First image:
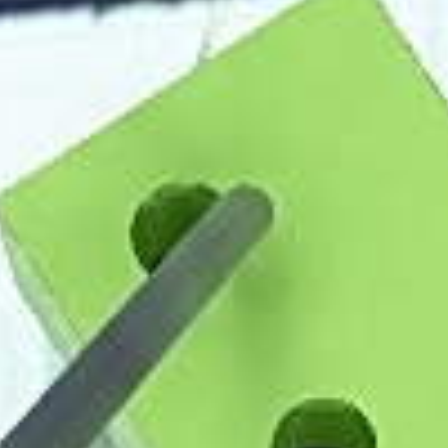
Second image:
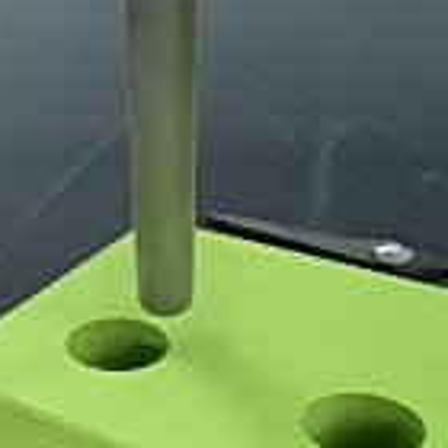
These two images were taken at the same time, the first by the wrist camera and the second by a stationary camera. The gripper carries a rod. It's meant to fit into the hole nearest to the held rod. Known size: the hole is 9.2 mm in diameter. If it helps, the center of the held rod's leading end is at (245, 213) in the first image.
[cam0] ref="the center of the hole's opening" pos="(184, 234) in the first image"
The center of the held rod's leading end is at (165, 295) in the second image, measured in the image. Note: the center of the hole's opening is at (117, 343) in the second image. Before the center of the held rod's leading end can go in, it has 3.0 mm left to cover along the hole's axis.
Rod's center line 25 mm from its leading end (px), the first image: (193, 275)
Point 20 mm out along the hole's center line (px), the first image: (181, 189)
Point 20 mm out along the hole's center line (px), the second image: (109, 131)
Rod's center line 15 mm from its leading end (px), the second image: (164, 179)
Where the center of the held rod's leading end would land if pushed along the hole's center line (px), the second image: (165, 325)
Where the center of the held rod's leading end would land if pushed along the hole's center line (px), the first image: (245, 220)
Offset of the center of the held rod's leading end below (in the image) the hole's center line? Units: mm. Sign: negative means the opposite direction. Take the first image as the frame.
-1.1
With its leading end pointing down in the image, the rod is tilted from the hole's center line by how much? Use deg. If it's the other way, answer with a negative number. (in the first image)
-21.6
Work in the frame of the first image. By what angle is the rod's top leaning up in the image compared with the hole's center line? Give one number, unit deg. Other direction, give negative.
-21.6
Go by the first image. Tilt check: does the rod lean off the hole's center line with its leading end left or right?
Right
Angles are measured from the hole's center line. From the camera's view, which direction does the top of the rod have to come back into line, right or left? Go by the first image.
Right
